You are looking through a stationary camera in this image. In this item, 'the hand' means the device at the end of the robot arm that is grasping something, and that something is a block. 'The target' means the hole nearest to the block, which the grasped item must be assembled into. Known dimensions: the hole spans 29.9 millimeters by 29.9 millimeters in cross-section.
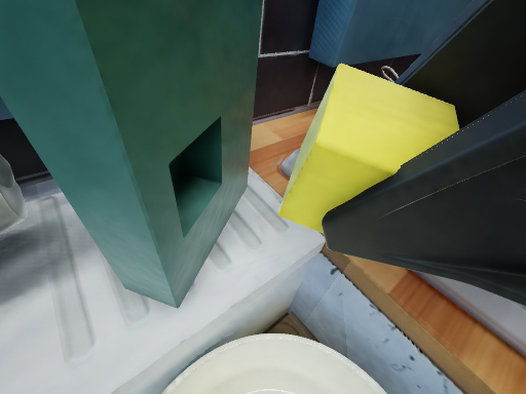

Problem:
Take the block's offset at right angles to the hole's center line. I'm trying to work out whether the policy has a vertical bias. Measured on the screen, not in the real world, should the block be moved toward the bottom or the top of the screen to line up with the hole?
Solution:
Bottom
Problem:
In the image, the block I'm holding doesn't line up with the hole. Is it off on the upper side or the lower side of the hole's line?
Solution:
upper
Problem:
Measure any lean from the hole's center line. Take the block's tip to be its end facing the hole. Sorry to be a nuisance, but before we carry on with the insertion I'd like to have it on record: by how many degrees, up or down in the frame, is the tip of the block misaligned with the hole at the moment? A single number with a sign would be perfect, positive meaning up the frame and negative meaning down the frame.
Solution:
+6°
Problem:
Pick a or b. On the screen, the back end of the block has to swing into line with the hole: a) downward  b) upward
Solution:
b
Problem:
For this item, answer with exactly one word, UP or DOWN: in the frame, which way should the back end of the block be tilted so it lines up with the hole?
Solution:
UP
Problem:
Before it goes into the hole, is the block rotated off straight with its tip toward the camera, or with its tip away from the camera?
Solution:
It's rotated with its tip toward the camera.
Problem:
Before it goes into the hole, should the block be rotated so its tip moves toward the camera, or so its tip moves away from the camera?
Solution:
It should be rotated so its tip moves away from the camera.
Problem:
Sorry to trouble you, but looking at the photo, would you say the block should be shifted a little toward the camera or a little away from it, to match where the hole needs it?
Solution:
away
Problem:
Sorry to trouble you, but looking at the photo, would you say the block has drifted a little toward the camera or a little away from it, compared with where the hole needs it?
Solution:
toward
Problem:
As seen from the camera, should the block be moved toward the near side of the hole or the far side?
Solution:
far
